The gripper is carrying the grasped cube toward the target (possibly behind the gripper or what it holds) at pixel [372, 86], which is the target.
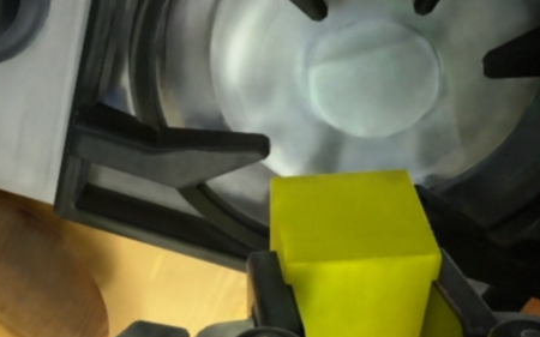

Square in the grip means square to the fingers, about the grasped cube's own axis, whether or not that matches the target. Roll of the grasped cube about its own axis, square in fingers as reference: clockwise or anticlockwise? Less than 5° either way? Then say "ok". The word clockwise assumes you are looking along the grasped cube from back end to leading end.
ok

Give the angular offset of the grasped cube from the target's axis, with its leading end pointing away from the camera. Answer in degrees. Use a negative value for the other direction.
1

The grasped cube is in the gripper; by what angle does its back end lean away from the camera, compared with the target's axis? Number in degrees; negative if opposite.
-1
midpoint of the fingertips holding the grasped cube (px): [344, 284]
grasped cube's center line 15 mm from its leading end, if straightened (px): [334, 272]

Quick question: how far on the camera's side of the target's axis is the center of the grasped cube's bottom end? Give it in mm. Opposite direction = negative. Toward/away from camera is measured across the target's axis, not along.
-16.7

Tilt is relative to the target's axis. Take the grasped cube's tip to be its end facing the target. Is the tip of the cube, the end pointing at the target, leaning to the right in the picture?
No

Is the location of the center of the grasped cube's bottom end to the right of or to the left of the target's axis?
left

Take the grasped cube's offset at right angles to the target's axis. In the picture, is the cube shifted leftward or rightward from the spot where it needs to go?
It's shifted leftward.

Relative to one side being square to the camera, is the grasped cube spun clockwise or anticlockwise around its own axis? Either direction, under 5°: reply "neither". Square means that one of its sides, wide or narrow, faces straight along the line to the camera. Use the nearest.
clockwise
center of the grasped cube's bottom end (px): [334, 225]
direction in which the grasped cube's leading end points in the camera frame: [-0.04, -0.66, 0.75]
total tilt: 10°
